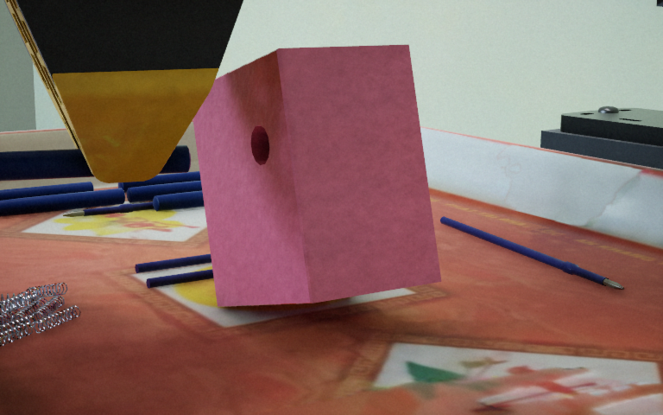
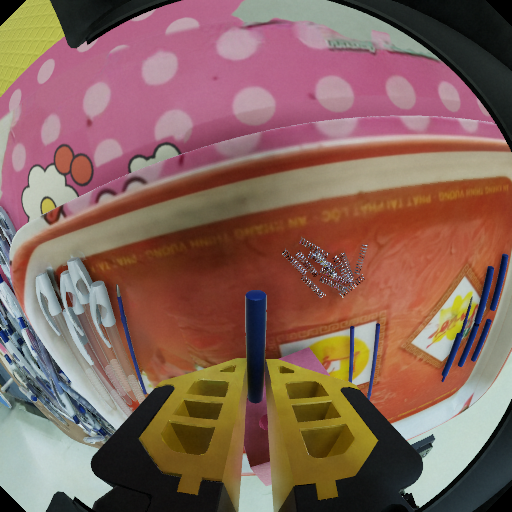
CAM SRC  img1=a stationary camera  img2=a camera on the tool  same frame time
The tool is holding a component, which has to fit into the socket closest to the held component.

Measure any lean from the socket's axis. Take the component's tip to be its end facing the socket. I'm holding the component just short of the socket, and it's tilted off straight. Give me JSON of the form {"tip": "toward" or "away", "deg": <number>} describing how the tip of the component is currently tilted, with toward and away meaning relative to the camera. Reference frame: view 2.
{"tip": "away", "deg": 3.6}

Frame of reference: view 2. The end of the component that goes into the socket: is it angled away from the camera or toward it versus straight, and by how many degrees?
Away from the camera, 3.6°

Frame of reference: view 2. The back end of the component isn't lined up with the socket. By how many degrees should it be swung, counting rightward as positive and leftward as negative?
-11.4°

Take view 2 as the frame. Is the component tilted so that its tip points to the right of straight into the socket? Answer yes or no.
no

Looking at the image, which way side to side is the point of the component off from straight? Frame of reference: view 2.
Left

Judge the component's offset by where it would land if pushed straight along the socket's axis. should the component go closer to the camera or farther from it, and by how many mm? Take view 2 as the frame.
closer to the camera, 2.2 mm

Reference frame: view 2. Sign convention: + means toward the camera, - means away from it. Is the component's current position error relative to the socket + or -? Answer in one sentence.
The error is -.

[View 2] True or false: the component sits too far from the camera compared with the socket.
True

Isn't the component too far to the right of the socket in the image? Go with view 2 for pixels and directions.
No
